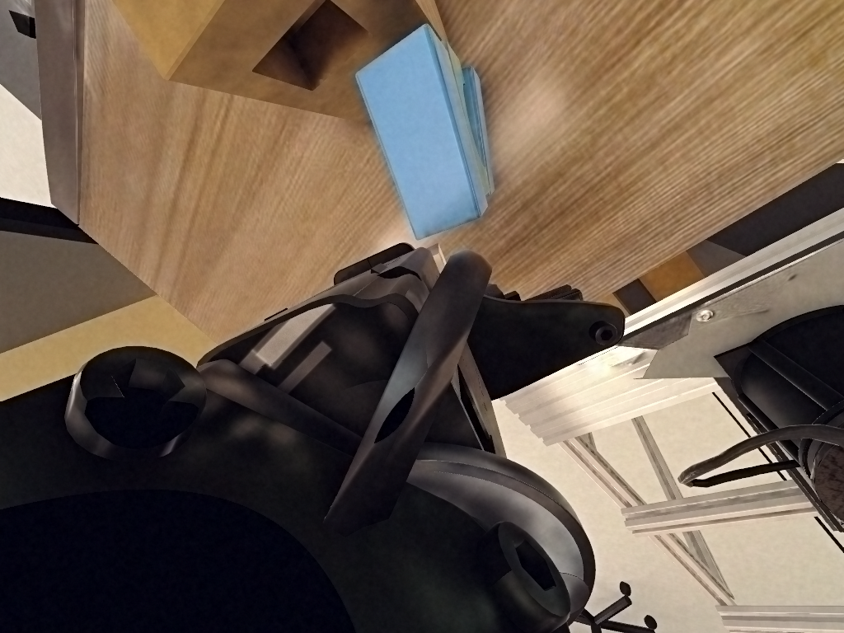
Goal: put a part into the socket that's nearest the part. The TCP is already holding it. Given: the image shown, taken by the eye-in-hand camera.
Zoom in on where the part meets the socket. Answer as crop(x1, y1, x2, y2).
crop(120, 0, 550, 430)
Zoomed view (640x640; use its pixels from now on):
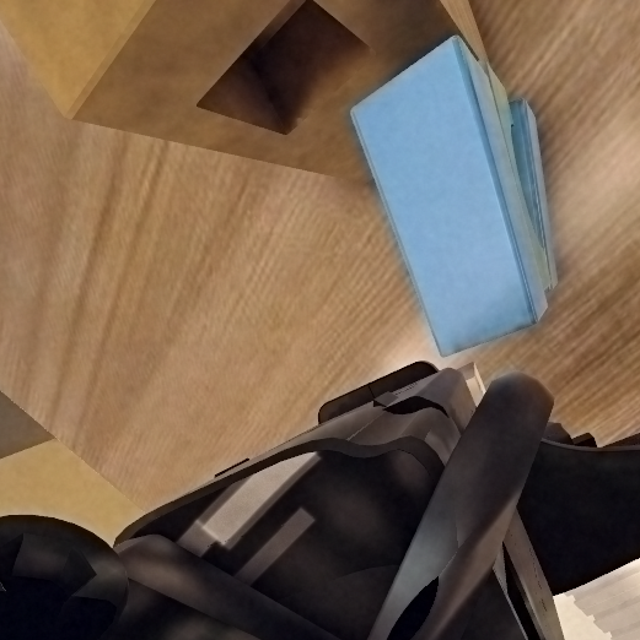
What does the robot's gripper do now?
Twist the part 17° anticlockwise, as seen from its back end. Move the part 2.8 mm to the right and 2.1 mm further from the camera. Then push it straight in.
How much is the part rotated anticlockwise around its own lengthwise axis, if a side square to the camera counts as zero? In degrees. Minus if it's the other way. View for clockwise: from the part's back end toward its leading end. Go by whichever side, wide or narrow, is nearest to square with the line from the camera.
9
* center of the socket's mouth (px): [291, 78]
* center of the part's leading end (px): [429, 388]
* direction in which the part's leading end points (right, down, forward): [-0.43, -0.84, -0.33]
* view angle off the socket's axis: 64°
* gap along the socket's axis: 80.6 mm
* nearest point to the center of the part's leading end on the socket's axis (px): [437, 383]
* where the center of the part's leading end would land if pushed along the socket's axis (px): [279, 78]
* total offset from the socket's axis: 3.5 mm
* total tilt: 0°
